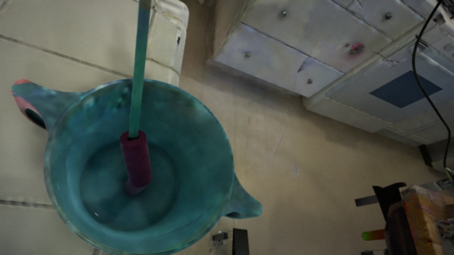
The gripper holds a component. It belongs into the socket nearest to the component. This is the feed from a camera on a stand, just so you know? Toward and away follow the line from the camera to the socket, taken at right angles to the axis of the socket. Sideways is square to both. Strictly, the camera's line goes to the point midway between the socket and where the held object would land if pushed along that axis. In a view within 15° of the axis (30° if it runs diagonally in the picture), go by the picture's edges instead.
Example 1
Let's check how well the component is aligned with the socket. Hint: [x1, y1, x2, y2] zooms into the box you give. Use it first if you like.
[70, 80, 170, 180]
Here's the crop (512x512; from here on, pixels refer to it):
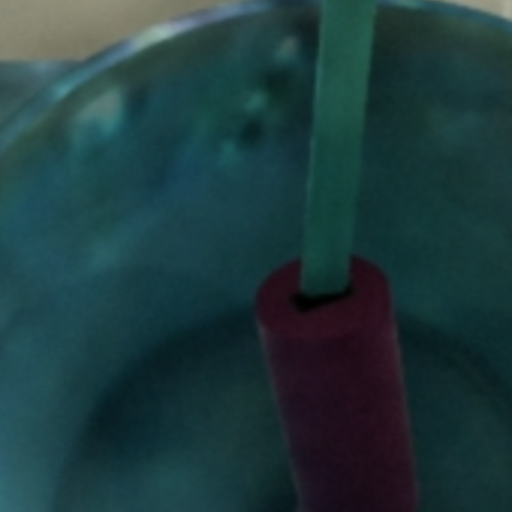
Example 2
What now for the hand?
Swing the component's tail end 12 degrees left and 7 degrees to the near side, pivoting on its leading end. Roll it 4 degrees counterclockwise, as seen from its tail end. Then guide it straight in.
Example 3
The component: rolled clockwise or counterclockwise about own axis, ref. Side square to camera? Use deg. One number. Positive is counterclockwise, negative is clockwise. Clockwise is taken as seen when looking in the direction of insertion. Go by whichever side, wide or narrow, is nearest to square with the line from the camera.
20
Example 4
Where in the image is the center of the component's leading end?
(323,291)
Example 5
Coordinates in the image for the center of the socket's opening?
(322,294)
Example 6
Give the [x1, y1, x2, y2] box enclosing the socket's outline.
[290, 277, 354, 312]
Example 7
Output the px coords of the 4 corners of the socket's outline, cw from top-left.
(290,296), (343,277), (354,293), (301,312)
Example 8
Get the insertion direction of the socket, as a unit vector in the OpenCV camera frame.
[-0.11, 0.76, 0.64]
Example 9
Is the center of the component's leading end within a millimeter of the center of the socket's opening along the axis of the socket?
yes
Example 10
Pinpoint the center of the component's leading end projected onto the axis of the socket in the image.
(322,290)
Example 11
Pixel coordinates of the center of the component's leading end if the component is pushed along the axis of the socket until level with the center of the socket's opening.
(324,295)
